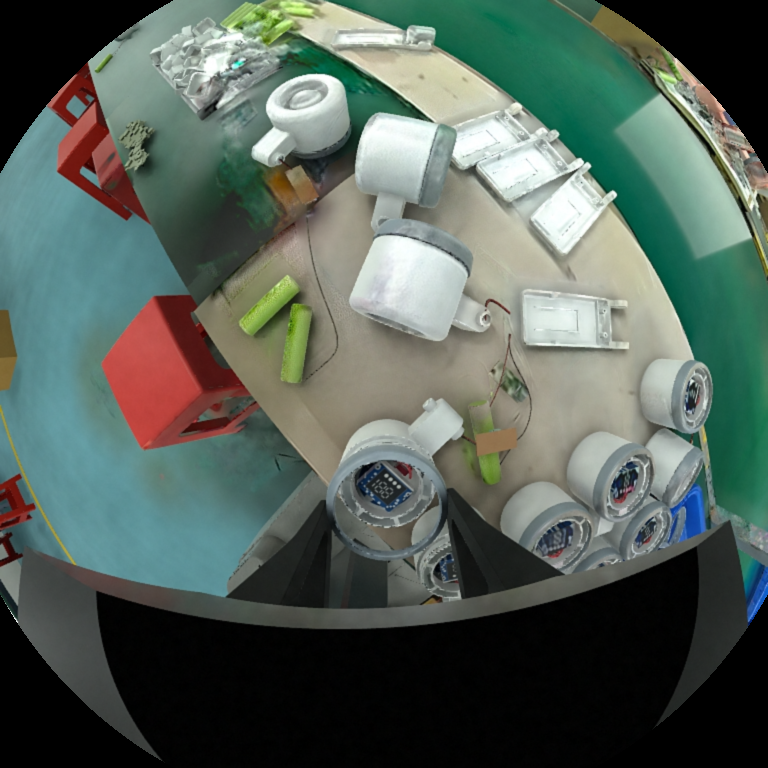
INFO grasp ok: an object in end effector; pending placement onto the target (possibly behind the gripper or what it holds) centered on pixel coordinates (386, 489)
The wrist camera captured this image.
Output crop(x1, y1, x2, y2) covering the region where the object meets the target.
crop(310, 390, 510, 590)
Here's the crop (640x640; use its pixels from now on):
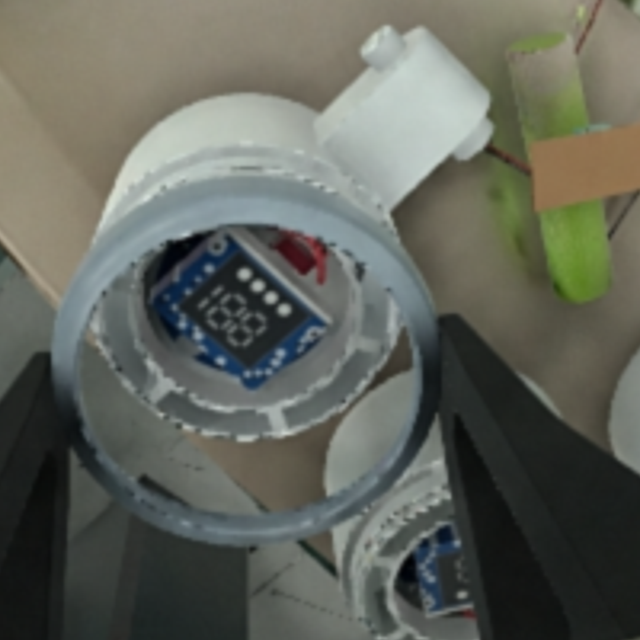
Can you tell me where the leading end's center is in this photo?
(246, 360)
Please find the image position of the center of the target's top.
(245, 317)
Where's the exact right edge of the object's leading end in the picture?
(437, 355)
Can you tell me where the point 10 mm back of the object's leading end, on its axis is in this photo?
(247, 385)
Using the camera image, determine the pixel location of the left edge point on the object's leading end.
(55, 356)
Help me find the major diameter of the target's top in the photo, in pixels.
301 px
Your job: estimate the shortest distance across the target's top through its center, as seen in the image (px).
266 px
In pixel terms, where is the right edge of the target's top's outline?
(397, 314)
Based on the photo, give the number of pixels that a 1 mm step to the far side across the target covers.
5.2
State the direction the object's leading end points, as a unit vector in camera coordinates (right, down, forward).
[0.00, 0.01, 1.00]
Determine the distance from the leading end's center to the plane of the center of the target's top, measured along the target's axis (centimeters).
1.5 cm
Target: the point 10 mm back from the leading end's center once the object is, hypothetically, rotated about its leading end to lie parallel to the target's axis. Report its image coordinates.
(246, 392)
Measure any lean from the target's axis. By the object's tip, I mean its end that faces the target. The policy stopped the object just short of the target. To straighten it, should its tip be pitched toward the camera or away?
Its tip should be pitched toward the camera.
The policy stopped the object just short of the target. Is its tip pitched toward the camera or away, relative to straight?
Its tip is pitched away from the camera.
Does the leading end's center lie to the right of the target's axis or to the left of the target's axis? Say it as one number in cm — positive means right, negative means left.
0.0
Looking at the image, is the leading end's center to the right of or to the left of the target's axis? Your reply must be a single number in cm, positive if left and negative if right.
0.0
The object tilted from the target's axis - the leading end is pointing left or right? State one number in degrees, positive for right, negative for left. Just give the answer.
0
